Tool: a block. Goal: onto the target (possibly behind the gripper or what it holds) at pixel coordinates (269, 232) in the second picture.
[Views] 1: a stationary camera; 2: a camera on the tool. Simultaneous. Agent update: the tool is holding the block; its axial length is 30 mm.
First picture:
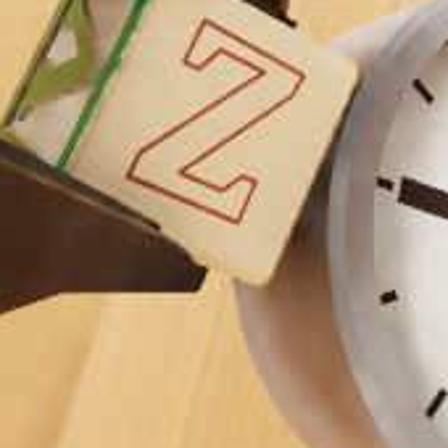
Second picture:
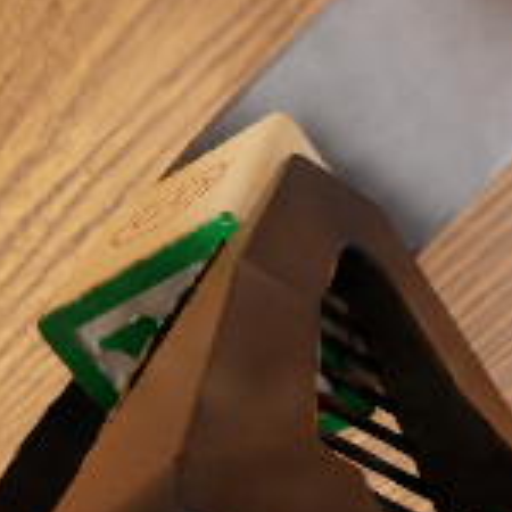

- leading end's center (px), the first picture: (261, 151)
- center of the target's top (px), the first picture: (284, 158)
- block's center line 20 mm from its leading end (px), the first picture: (137, 94)
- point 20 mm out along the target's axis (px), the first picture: (151, 107)
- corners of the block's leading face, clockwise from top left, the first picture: (255, 40), (366, 66), (269, 293), (171, 223)
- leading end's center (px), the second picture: (260, 245)
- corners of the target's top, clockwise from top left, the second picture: (223, 106), (395, 276), (314, 352), (150, 190)
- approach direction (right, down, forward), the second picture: [0.34, -0.32, 0.89]
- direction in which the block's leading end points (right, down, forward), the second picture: [0.19, -0.44, 0.88]
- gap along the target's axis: 0.4 cm
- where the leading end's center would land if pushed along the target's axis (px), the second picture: (270, 236)
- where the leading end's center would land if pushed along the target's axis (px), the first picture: (285, 160)
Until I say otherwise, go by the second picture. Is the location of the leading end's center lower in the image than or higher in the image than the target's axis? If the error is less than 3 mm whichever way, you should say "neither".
neither
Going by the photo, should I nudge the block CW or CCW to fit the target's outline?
Nudge it 15° CCW.
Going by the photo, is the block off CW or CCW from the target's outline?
It's off 15° CW.
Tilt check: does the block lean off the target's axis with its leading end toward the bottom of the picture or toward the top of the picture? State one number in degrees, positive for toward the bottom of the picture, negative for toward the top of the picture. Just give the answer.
-6
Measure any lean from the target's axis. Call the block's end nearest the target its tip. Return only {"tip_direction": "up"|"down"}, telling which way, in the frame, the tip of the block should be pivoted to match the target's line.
{"tip_direction": "down"}
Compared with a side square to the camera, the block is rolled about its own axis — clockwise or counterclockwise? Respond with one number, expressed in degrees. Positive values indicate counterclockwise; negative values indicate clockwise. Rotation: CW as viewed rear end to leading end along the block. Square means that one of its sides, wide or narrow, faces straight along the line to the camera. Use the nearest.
-32
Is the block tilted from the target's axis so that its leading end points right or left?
left
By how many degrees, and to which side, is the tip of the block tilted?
8° to the left
